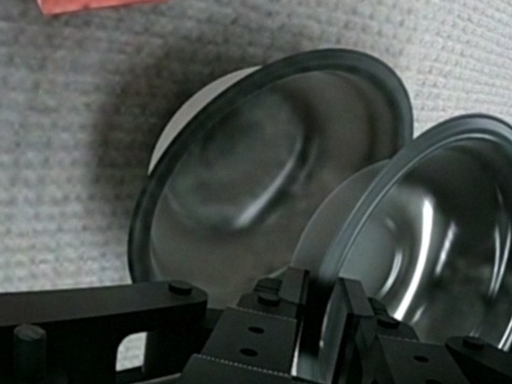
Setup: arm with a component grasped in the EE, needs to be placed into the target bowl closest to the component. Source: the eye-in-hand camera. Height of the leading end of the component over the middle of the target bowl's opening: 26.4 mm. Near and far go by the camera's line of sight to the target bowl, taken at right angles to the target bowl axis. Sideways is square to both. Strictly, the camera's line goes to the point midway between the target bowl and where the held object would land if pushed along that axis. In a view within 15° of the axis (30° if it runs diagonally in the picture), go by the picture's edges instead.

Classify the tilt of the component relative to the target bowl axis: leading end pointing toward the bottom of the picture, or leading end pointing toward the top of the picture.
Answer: Down
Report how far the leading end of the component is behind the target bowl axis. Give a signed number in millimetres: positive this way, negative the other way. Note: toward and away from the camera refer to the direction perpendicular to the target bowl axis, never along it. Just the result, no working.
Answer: 25.0
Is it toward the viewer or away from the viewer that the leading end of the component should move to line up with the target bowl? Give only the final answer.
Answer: Toward
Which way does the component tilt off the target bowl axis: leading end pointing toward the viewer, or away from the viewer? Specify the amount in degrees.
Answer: Away, 16°
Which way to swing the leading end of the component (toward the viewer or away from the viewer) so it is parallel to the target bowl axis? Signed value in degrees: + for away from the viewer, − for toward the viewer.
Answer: -16
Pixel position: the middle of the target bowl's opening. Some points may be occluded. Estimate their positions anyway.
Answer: (290,209)
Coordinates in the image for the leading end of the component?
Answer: (363,263)
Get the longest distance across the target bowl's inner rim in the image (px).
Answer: 303 px
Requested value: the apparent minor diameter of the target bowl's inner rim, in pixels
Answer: 186 px
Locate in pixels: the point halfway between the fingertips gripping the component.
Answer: (316,312)
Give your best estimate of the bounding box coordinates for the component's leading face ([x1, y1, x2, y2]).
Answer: [291, 177, 421, 342]
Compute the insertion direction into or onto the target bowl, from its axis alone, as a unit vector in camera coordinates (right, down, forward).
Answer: [-0.65, -0.51, 0.56]
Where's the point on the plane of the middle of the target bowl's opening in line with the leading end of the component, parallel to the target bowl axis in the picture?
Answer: (323,224)
